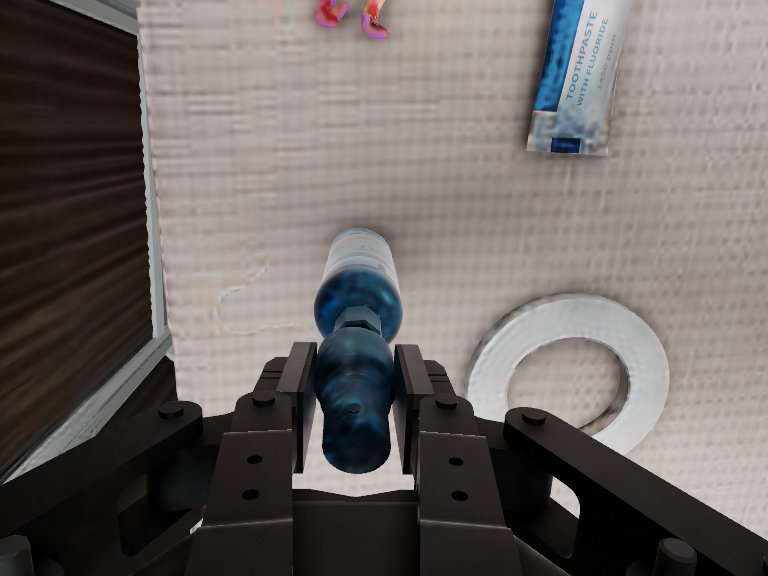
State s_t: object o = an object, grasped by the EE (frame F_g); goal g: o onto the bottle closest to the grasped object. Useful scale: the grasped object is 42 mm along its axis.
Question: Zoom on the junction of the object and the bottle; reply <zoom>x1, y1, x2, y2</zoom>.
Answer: <zoom>230, 280, 440, 490</zoom>
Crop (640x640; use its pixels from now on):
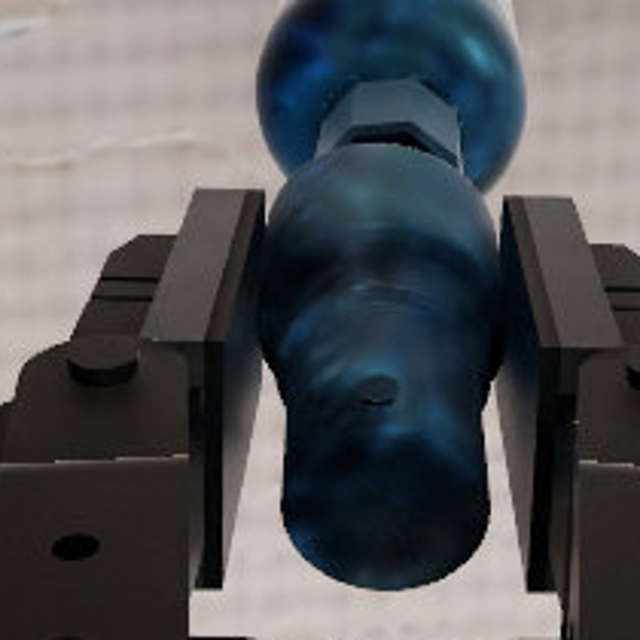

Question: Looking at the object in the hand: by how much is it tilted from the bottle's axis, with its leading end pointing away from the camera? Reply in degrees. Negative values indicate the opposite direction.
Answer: -8

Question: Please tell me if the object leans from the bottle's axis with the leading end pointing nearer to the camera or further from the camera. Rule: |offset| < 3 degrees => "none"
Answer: nearer

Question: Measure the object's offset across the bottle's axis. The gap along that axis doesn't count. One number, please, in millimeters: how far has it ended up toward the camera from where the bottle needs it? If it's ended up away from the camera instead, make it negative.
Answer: +4.6 mm

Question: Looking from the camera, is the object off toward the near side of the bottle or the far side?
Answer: Near side

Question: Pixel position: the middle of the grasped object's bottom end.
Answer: (381, 239)

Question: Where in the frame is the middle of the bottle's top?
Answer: (388, 193)

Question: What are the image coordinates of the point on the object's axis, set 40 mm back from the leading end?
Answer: (373, 498)

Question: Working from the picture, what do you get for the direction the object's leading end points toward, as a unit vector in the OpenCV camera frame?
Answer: [-0.03, -0.41, 0.91]

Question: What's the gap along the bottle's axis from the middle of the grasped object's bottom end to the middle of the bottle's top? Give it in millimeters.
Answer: 23.3 mm

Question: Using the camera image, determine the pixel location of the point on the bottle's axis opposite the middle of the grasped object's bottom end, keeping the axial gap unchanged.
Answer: (384, 278)

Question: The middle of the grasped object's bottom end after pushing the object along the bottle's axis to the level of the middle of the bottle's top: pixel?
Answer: (386, 158)

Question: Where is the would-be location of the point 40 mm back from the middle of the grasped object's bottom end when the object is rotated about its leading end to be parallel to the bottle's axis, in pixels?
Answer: (370, 444)
